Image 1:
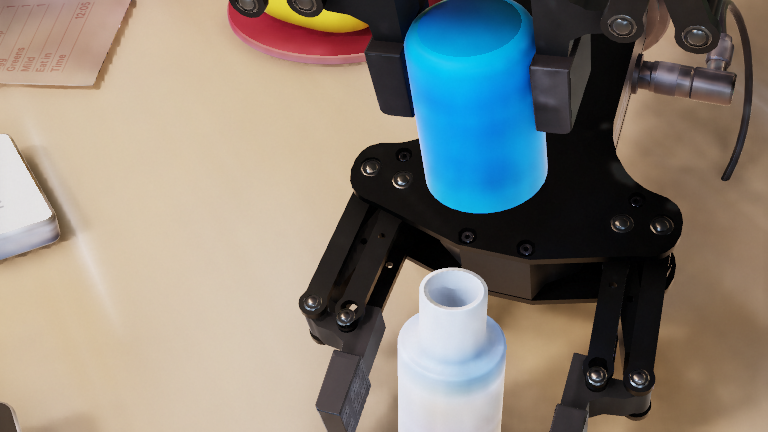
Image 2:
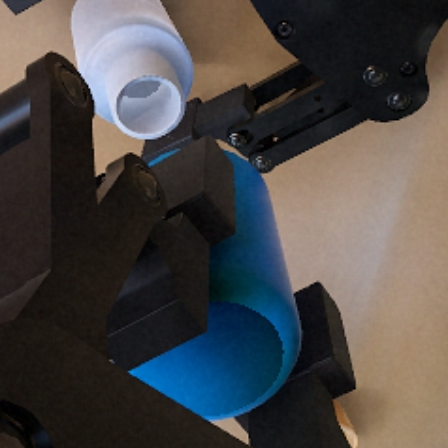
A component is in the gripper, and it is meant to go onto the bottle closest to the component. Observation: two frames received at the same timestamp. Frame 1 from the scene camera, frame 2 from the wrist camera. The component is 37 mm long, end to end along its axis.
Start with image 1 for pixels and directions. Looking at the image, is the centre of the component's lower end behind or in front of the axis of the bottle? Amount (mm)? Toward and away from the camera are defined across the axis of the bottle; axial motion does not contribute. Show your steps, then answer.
Image 1: leading end at [486, 170], bottle at [453, 289]
Image 2: leading end at [198, 211], bottle at [148, 105]
Let g be the gap along the axis, d the offset away from image 1's camera, and s the offset to the right in image 1
s ≈ 6.1 mm
In image 1 it looks 25.5 mm out along the axis: 0.75 g + 0.67 d - 0.01 s = 25.5
In image 2 it looks 20.6 mm out along the axis: 0.42 g - 0.48 d + 0.77 s = 20.6
Solving: g = 35.7 mm, d = -1.9 mm
Final answer: 1.9 mm in front

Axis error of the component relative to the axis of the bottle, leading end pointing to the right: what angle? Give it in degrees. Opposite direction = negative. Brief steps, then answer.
Leading end at [486, 170]
30 mm back along its center line: [472, 56]
If it were straight, that would be at [492, 47]
The difference has a component of 19.2 px to the left
At about 5.13 px/mm, that's 19.2 / 5.13 = 3.7 mm
Its rear end leans asin(3.7 / 30) = 7° that way, so its leading end points to the right
Final answer: 7

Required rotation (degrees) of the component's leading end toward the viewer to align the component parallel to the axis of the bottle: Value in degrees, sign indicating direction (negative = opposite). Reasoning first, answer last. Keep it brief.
If it were straight, the component would be seen about 54° from end-on
It's seen about 48° from end-on
Its rear end leans 54 - 48 = 6° toward the viewer, so its leading end points away from the viewer
Final answer: 6
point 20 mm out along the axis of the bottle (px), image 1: [455, 222]
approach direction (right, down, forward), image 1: [0.01, 0.79, 0.62]
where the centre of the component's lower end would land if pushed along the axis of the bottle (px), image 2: [165, 126]
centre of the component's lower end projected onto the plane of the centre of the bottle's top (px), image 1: [479, 295]

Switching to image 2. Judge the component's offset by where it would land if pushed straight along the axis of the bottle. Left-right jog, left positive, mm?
1.9 mm

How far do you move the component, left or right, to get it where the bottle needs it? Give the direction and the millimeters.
1.9 mm left

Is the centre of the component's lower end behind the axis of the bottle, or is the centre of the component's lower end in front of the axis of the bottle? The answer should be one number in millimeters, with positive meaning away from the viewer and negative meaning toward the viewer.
6.1

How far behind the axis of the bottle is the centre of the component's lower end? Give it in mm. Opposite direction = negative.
6.1
